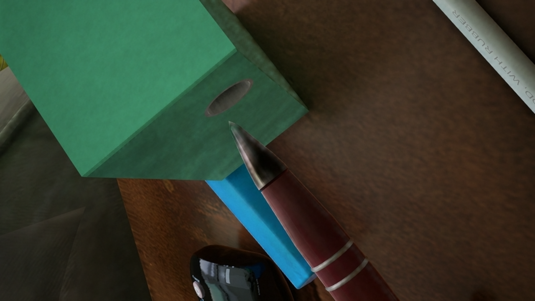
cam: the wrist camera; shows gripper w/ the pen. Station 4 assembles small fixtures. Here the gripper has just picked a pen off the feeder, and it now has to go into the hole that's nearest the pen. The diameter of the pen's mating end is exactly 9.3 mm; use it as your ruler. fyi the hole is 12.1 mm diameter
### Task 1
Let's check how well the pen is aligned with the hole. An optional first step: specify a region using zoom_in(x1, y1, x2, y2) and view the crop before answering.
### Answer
zoom_in(90, 40, 280, 230)
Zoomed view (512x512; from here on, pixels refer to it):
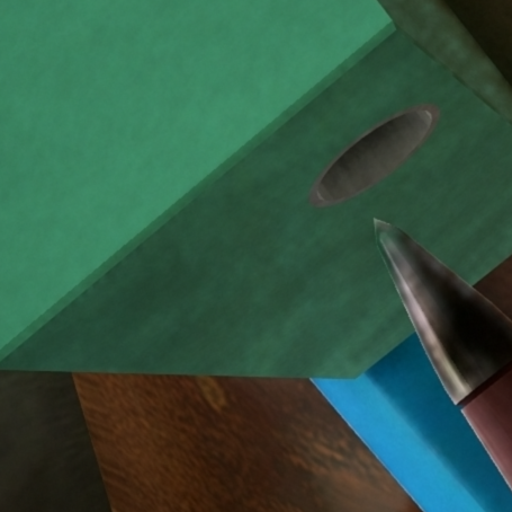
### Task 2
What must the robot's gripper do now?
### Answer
Tilt the pen's tail end 7 deg to the near side, pivoting on its leading end. Move the pen 3.2 mm right and 4.7 mm to the far side. Then guide it straight in.
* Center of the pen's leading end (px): [373, 217]
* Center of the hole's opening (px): [375, 156]
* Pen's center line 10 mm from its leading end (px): [447, 313]
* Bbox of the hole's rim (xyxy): [316, 110, 432, 201]
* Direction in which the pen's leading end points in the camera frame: [-0.61, -0.79, 0.07]
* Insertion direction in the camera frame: [-0.59, -0.79, 0.19]
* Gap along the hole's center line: 5.7 mm
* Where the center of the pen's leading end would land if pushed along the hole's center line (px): [334, 165]
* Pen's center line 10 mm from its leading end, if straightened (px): [444, 313]
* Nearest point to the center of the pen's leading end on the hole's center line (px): [413, 207]
